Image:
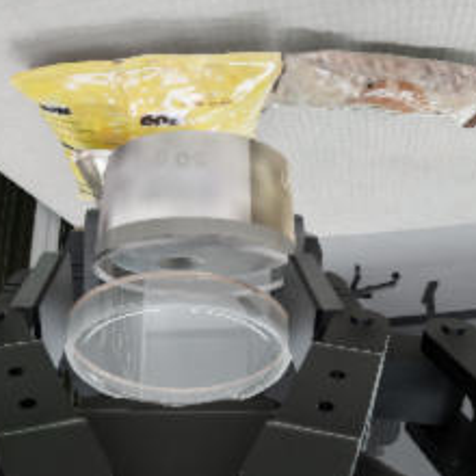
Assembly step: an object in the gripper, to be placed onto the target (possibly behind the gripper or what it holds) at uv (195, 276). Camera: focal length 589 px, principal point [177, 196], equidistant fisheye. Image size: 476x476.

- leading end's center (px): [178, 339]
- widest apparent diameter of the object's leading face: 227 px
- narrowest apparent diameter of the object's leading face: 120 px
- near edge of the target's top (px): [197, 244]
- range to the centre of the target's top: 16.9 cm
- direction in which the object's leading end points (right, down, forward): [0.02, -0.70, 0.71]
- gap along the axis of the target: 18.3 mm
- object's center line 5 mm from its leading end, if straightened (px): [178, 357]
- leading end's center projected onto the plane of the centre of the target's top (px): [180, 276]

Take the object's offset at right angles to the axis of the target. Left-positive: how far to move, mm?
-4.3 mm

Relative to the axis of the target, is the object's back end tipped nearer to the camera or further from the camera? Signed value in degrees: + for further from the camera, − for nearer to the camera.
-23

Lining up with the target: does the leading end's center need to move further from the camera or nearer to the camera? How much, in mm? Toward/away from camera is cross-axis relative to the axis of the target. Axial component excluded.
Can't tell exactly from this view: somewhere between 8.0 mm nearer and 3.0 mm further. I'd look again from closer, or from another side.
